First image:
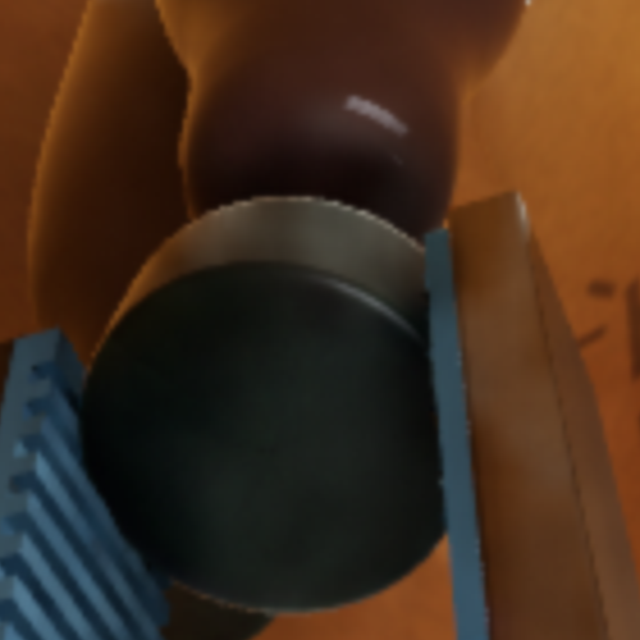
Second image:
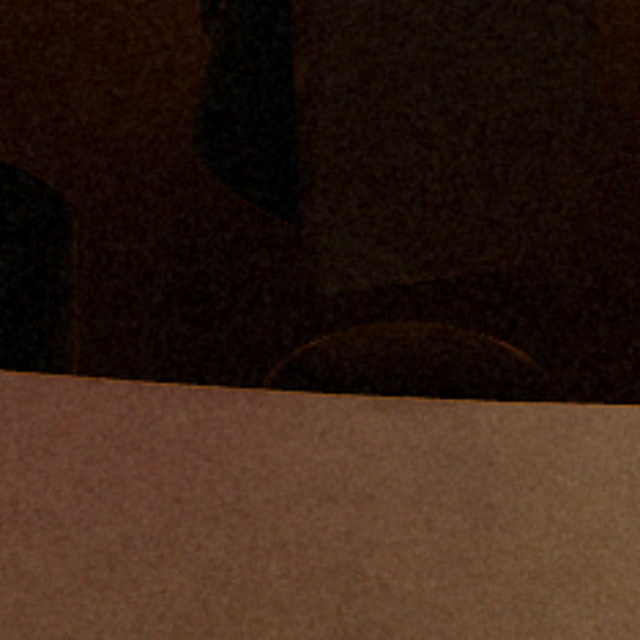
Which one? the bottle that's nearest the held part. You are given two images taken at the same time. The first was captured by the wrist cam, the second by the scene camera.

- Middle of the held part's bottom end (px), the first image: (298, 363)
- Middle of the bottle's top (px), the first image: (315, 212)
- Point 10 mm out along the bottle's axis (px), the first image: (309, 278)
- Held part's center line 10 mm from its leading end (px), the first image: (280, 420)
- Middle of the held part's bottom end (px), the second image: (370, 176)
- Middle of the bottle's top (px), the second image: (407, 369)
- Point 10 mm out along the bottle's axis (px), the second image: (407, 264)
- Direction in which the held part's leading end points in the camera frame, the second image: [-0.25, 0.88, 0.40]
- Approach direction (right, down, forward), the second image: [0.00, 0.89, 0.46]
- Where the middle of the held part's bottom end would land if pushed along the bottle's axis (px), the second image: (370, 364)
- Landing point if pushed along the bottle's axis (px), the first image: (310, 239)
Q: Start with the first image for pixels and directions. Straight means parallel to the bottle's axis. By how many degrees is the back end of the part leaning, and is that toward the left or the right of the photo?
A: 6°, toward the left.
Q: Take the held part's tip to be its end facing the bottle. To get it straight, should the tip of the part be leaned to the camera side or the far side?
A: Lean it 13° to the camera side.
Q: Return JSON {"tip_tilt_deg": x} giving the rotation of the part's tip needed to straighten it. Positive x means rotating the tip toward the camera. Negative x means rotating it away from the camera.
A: {"tip_tilt_deg": 13}
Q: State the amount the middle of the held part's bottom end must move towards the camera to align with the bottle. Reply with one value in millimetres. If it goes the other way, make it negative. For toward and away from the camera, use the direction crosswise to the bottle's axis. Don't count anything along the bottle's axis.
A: 3.2
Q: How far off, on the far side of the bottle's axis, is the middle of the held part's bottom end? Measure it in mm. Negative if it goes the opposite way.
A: 3.2
